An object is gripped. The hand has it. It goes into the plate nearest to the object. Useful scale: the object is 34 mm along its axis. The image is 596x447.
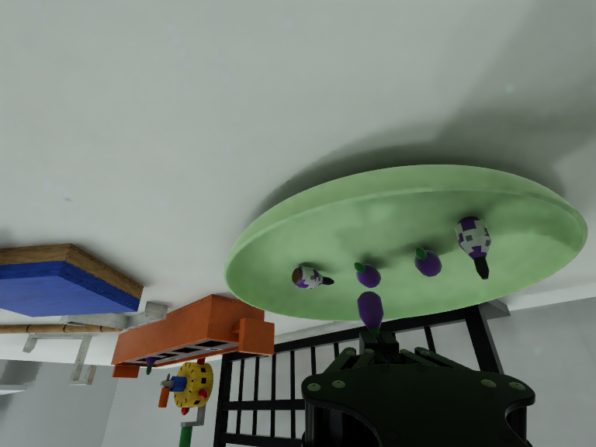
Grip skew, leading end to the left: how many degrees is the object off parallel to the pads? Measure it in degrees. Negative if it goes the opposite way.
0

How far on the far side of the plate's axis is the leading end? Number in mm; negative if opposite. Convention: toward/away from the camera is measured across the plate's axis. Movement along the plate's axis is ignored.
12.5

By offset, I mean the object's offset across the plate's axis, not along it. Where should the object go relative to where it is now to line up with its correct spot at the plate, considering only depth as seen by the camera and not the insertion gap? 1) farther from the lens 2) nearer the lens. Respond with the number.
2

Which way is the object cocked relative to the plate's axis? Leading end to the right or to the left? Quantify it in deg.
Left, 2°

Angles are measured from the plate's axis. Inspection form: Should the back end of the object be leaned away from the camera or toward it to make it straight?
The back end should be leaned 9° away from the camera.

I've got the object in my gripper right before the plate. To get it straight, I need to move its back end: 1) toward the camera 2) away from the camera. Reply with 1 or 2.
2
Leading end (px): (368, 294)
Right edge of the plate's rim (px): (563, 265)
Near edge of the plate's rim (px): (378, 197)
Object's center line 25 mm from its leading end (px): (374, 332)
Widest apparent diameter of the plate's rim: 356 px
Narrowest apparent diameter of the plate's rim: 121 px
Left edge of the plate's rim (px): (242, 299)
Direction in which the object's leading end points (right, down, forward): [-0.01, -0.77, 0.64]
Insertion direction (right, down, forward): [-0.02, -0.86, 0.51]
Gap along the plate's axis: 1.8 mm
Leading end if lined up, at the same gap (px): (385, 287)
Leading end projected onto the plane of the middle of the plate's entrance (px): (367, 292)
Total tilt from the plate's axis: 9°
